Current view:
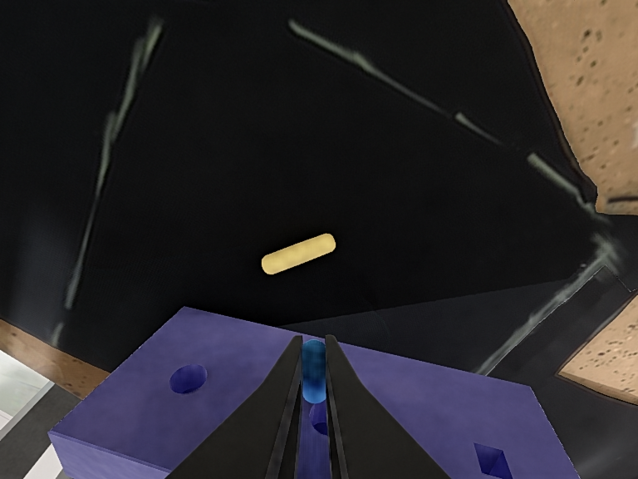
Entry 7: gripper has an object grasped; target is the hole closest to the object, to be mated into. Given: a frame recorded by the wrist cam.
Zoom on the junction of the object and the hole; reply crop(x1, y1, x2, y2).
crop(240, 320, 390, 470)
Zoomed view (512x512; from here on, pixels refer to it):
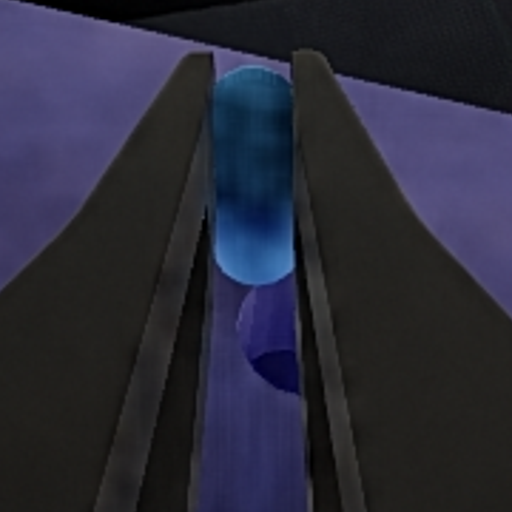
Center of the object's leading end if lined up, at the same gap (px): (313, 265)
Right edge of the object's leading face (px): (300, 260)
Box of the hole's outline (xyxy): [237, 269, 367, 396]
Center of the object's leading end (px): (258, 254)
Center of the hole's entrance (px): (302, 329)
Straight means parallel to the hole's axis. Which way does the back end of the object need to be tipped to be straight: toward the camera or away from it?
The back end needs to be tipped away from the camera.
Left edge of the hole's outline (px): (238, 315)
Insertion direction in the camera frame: [-0.10, 0.91, 0.40]
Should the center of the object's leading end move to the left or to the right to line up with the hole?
Right
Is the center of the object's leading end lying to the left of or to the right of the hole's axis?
Left
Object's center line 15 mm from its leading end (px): (254, 159)
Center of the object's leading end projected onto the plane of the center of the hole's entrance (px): (249, 318)
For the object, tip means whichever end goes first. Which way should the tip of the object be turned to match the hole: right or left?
Left
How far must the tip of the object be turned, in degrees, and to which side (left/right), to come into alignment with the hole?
7 degrees, left
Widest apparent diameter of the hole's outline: 135 px
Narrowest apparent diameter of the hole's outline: 120 px
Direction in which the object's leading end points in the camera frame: [0.03, 0.91, 0.42]
